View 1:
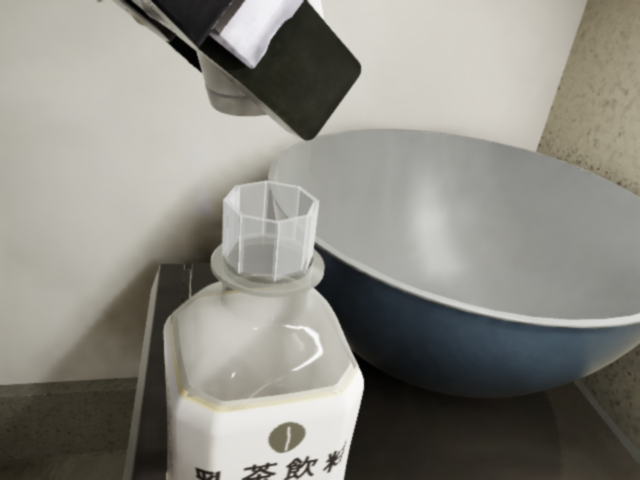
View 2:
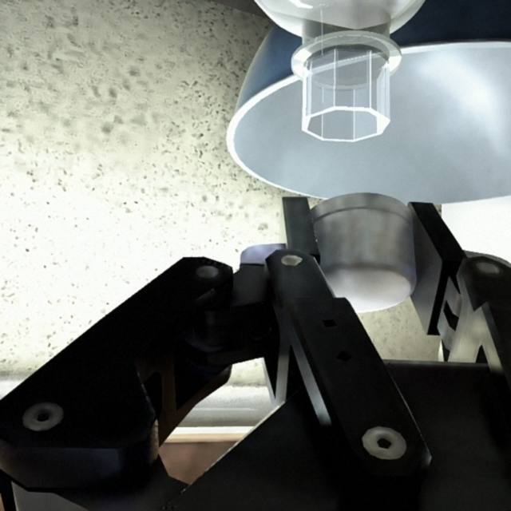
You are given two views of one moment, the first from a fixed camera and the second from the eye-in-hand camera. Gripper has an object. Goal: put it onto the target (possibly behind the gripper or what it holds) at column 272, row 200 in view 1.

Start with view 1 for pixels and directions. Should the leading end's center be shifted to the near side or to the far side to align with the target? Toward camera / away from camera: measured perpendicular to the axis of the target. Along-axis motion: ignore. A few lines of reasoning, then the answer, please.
View 1: leading end at [271, 86], target at [272, 200]
View 2: leading end at [355, 223], target at [344, 125]
Let g be the gap along the axis, d the offset away from view 1's camera, and s the offset to the right in view 1
s ≈ -2.4 mm
In view 1 it looks 28.3 mm out along the axis: 0.9 g + 0.44 d = 28.3
In view 2 it looks 3.6 mm across the axis (right is positive): 0.75 d - 0.66 s = 3.6
Solving: g = 30.1 mm, d = 2.7 mm
Answer: Near side
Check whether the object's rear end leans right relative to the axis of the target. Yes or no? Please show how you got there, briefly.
Leading end at [271, 86]
10 mm back along its center line: [261, 47]
If it were straight, that would be at [274, 44]
The difference has a component of 11.9 px left
At about 4.21 px/mm, that's 11.9 / 4.21 = 2.8 mm
Its rear end leans asin(2.8 / 10) = 16° that way, so its leading end points right
Answer: No
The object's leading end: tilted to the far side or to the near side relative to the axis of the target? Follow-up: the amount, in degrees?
Far side, 10 degrees
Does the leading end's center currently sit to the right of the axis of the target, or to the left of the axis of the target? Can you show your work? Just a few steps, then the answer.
Leading end at [271, 86], target at [272, 200]
Gap along the axis ≈ 30.2 mm
Pushed straight on, it lands at [263, 195]
Its miss has a component of 8.9 px left
Scale that way ≈ 3.63 px/mm
Offset = 8.9 / 3.63 = 2.5 mm
Answer: Left
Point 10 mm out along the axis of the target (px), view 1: [275, 166]
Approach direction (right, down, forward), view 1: [-0.11, 0.86, 0.50]
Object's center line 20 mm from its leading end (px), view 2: [360, 285]
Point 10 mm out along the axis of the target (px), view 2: [344, 157]
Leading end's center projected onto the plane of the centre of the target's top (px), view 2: [356, 125]
